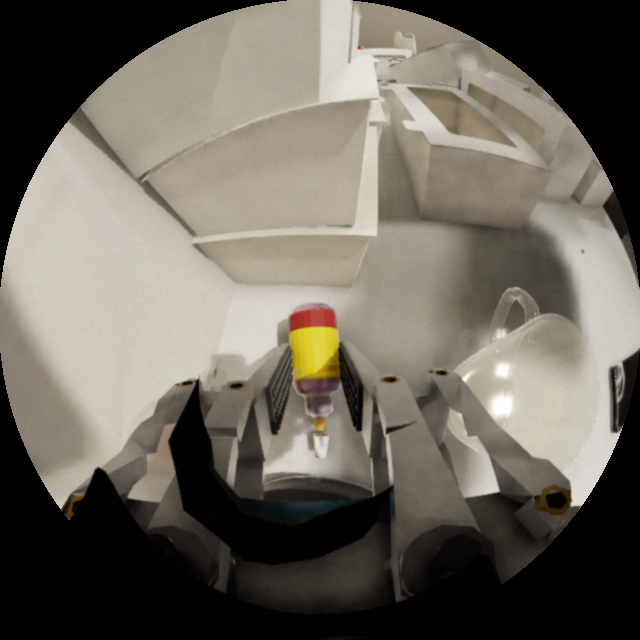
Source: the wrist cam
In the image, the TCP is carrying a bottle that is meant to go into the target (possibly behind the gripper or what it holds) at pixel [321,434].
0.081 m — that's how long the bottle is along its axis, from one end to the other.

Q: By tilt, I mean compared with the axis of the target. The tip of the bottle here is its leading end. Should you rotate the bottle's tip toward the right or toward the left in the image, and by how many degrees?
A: Toward the left, 5°
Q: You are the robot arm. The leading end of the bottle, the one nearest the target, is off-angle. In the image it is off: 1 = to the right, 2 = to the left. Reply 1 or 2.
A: 1
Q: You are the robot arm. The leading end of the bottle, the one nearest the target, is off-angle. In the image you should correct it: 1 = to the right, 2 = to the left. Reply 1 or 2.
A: 2
